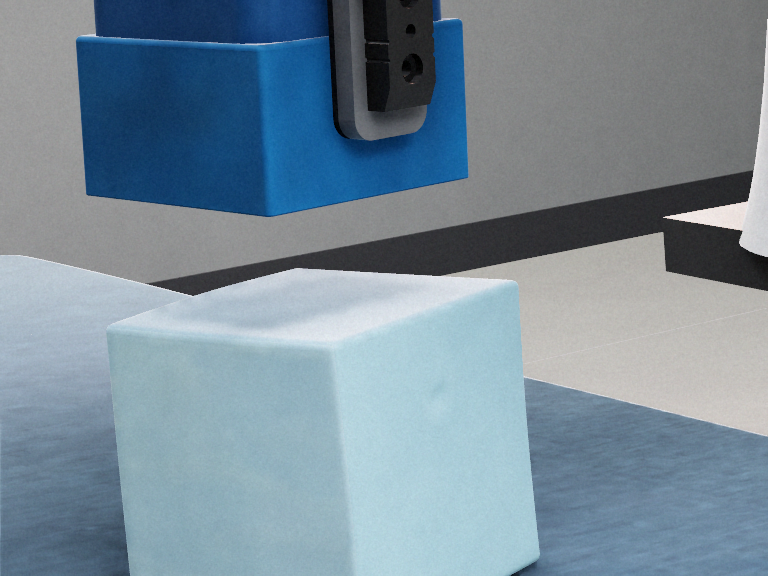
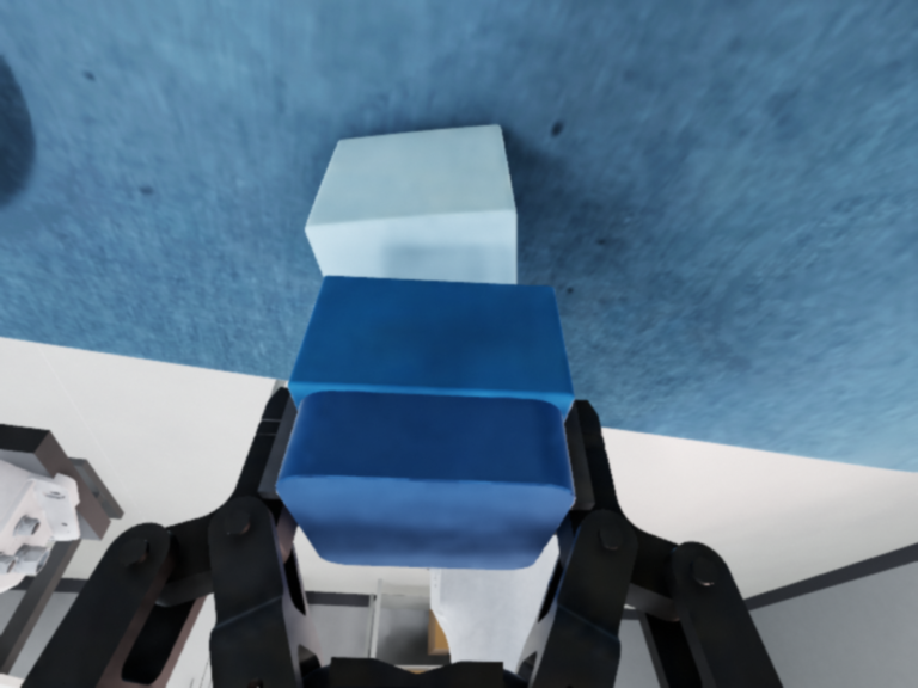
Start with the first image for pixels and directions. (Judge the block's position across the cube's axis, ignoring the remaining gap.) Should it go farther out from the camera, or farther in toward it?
Farther in toward the camera, 2 mm.
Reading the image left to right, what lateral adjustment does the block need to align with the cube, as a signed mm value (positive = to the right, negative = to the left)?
+5 mm
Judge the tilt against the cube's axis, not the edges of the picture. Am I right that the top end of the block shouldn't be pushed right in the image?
Yes
